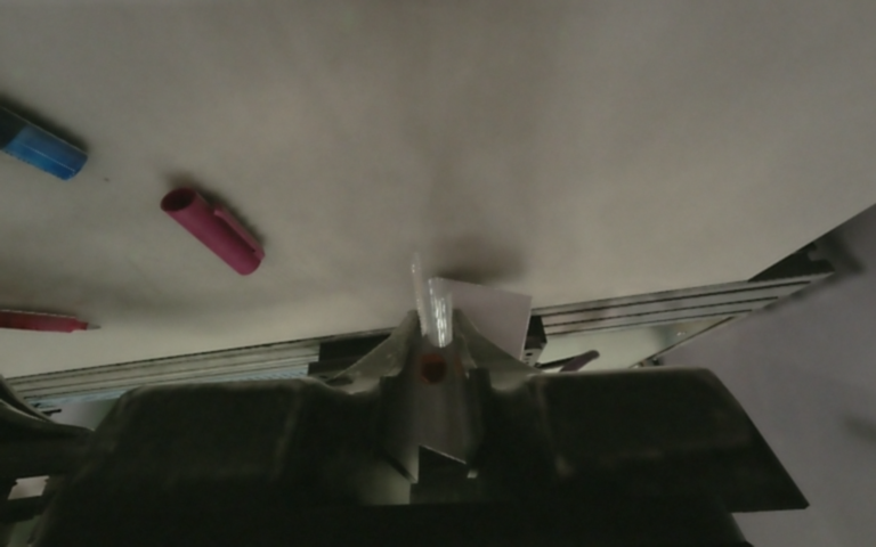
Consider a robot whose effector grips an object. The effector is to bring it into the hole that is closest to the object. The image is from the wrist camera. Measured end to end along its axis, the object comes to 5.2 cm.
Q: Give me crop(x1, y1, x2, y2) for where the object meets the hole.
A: crop(370, 240, 550, 420)
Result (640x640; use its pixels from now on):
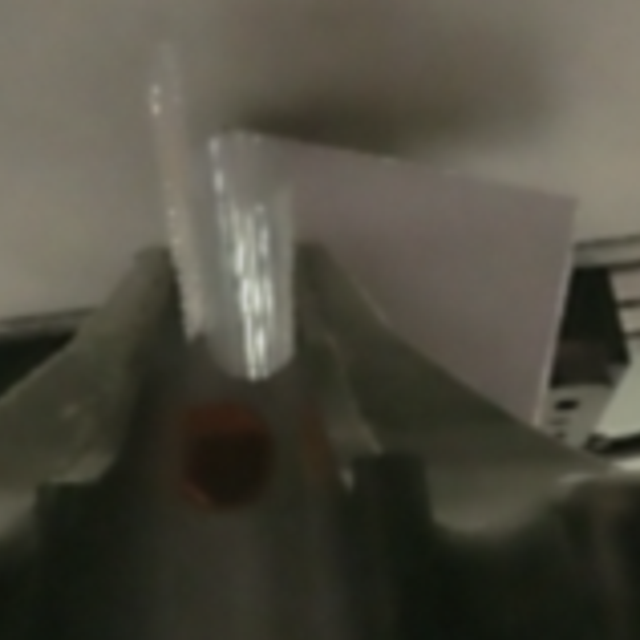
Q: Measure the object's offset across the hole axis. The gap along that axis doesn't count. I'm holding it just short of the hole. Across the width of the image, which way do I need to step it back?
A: To the left.
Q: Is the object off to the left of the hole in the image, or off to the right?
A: It's off to the right.
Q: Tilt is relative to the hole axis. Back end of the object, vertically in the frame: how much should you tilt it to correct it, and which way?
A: 15.9°, down
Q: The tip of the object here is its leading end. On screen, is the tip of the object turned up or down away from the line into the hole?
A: down
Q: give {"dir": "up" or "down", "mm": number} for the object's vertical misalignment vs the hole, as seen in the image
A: {"dir": "up", "mm": 13.8}
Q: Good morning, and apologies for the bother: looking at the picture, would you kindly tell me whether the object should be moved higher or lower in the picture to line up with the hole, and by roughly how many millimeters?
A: Lower, by 13.8 mm
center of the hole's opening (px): (211, 452)
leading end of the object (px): (241, 337)
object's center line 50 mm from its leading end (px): (216, 79)
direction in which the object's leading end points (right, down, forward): [0.05, 0.68, 0.73]
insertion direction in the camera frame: [0.22, 0.45, 0.87]
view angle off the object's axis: 31.7°
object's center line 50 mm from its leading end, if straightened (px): (126, 199)
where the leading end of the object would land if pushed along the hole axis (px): (253, 352)
